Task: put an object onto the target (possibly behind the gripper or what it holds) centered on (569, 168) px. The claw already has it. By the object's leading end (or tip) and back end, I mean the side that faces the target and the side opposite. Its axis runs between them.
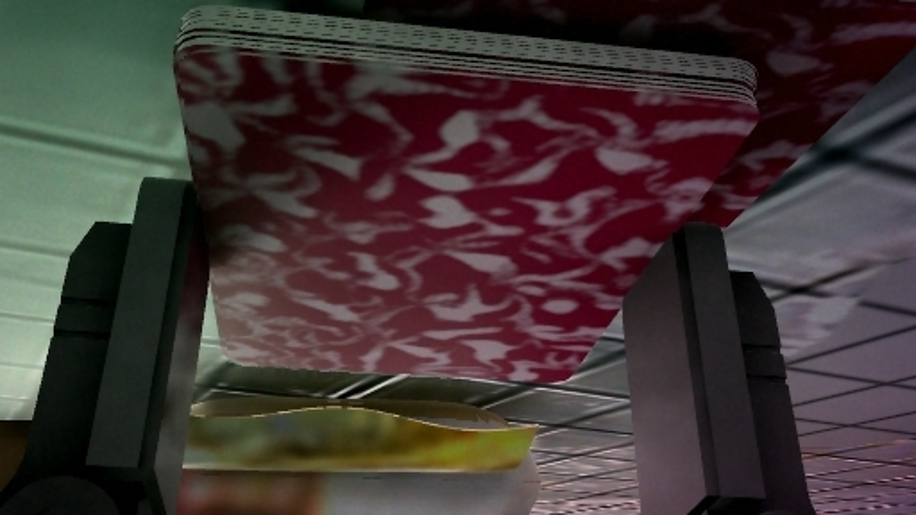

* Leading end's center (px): [428, 234]
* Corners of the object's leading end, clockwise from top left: [176, 0], [769, 61], [561, 358], [226, 336]
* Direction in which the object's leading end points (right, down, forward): [0.01, -0.90, 0.43]
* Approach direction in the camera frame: [0.01, -0.94, 0.33]
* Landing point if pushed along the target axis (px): [429, 177]
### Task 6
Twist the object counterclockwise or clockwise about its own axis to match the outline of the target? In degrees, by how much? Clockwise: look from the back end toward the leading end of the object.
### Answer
1 degree counterclockwise
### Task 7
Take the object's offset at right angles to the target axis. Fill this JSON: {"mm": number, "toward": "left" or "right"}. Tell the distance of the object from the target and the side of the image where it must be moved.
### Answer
{"mm": 18.8, "toward": "right"}
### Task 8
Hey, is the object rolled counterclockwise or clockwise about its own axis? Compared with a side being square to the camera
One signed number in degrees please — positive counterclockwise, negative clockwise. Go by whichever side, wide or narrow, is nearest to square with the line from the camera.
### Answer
-6
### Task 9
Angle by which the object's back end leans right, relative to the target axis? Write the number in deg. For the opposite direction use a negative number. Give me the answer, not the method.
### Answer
0
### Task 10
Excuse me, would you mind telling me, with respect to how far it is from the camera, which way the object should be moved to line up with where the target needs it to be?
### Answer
Nearer the camera
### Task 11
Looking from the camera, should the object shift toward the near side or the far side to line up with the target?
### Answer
Near side
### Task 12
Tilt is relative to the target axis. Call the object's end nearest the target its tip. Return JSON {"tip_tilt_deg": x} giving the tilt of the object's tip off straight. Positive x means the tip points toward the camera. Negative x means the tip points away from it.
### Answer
{"tip_tilt_deg": -6}
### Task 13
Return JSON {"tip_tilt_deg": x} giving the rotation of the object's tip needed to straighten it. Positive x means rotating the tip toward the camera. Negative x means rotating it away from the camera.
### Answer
{"tip_tilt_deg": 6}
